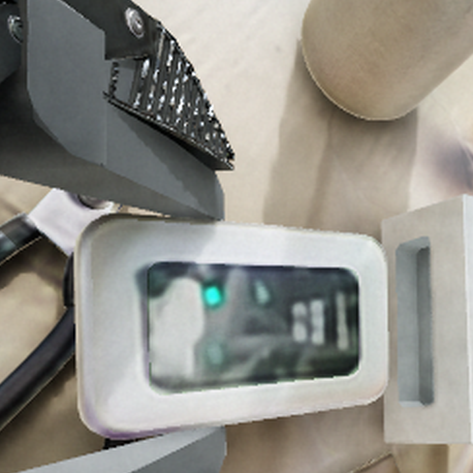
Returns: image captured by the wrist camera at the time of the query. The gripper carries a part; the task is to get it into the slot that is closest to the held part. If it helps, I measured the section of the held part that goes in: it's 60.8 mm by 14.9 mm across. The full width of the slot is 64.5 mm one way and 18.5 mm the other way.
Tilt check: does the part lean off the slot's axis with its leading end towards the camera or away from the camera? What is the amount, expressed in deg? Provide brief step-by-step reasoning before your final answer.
If it were straight, the part would be seen about 48° from end-on
It's seen about 56° from end-on
Its back end leans 56 - 48 = 8° away from the camera, so its leading end points towards the camera
So: Towards, 8 degrees

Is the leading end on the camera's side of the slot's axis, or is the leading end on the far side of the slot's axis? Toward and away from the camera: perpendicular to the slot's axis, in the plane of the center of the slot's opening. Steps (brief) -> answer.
Leading end at (379, 318), slot at (414, 321)
Gap along the axis ≈ 10.5 mm
Pushed straight in, it lands at (399, 321)
Its miss has a component of 14.3 px away from the camera
Scale that way ≈ 1.85 px/mm
Offset = 14.3 / 1.85 = 7.7 mm
So: Far side

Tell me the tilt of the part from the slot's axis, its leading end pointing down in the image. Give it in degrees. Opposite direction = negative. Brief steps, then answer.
Leading end at (379, 318)
50 mm back along its center line: (250, 321)
If it were straight, that would be at (261, 304)
The difference has a component of 18.7 px down in the image
At about 3.16 px/mm, that's 18.7 / 3.16 = 5.9 mm
Its back end leans asin(5.9 / 50) = 7° that way, so its leading end points up in the image
So: -7

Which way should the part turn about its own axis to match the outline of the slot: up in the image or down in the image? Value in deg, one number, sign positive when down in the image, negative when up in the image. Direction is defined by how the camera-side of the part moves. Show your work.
Across its leading end, its midline runs from (378, 251) to (381, 385)
Matched to the slot, that would run from (374, 252) to (385, 386)
So it's rolled about 7° down in the image
So: -7
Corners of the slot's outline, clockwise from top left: (395, 244), (429, 234), (434, 406), (398, 407)
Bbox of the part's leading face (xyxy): [367, 249, 391, 387]
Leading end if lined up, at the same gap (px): (394, 319)
